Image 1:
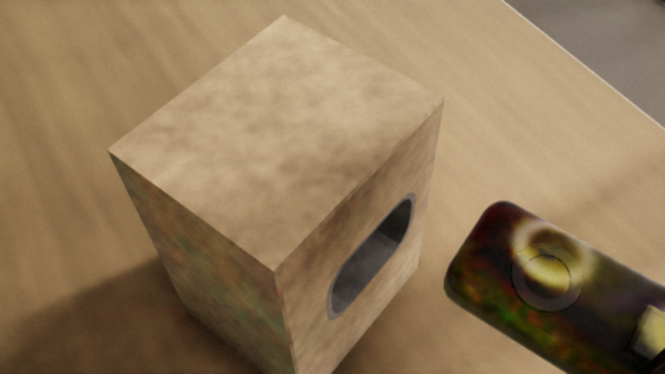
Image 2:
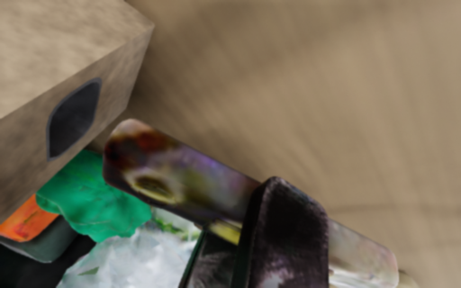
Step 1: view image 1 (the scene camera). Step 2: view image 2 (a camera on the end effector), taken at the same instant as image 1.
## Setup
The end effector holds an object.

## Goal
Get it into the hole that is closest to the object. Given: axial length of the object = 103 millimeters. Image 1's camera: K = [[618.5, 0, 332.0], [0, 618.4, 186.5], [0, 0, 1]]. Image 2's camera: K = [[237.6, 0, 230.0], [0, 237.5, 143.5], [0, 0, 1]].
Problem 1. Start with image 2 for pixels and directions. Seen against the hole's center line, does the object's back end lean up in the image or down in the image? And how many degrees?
6° up
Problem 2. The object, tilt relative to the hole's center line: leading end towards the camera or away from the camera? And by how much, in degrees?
1° away
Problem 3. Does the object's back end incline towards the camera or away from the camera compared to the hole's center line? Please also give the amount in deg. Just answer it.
1° towards
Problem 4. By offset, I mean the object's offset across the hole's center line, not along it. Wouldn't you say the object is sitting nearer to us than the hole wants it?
Yes
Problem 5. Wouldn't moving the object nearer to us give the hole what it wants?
No
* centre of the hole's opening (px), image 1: (373, 255)
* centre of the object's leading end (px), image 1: (465, 241)
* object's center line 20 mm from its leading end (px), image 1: (548, 290)
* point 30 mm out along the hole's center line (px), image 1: (485, 330)
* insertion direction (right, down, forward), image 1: [-0.78, -0.49, 0.40]
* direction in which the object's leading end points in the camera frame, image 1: [-0.82, -0.49, 0.30]
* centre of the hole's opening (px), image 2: (74, 121)
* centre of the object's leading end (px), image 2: (109, 147)
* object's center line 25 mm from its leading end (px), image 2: (186, 184)
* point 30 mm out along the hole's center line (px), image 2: (152, 169)
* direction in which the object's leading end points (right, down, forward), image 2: [-0.86, -0.46, -0.20]
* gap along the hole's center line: 16.5 mm
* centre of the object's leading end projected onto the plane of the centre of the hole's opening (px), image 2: (56, 114)
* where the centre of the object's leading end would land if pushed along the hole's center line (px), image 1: (403, 204)
